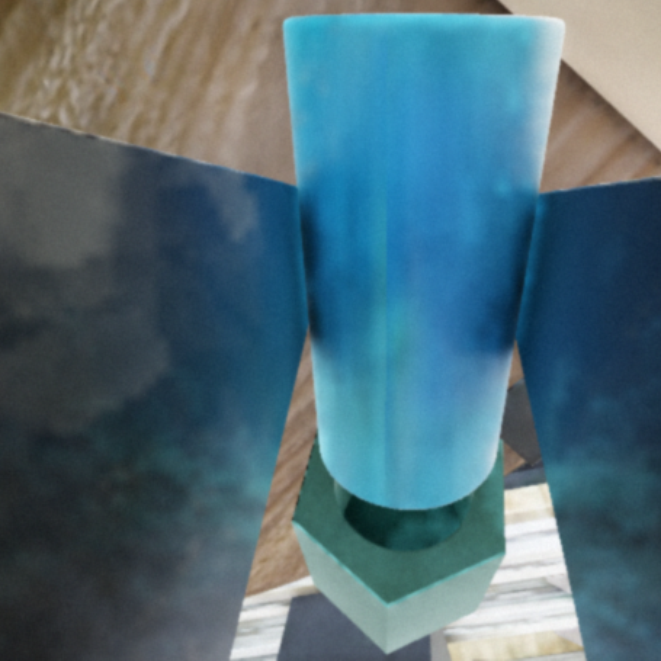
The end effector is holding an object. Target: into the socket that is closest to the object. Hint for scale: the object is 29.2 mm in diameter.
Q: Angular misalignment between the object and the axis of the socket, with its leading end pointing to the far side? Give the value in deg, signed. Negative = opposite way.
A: -16
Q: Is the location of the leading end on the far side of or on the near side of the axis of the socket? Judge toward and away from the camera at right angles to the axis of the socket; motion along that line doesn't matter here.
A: near side
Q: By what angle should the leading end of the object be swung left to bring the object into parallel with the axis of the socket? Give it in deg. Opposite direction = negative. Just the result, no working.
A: 1
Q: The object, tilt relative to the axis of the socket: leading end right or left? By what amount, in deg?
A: right, 1°
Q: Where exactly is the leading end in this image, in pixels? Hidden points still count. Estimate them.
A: [407, 438]
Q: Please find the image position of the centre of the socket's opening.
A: [403, 477]
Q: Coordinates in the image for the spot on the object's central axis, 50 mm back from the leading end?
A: [418, 118]
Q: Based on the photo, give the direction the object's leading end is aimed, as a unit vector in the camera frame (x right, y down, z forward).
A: [-0.01, 0.87, 0.49]
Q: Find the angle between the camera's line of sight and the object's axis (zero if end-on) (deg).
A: 46°
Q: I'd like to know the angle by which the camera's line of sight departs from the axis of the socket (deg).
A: 26°
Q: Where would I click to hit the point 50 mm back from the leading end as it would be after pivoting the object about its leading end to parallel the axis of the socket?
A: [425, 161]
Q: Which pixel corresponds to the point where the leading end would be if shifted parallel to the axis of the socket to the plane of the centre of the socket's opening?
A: [403, 506]
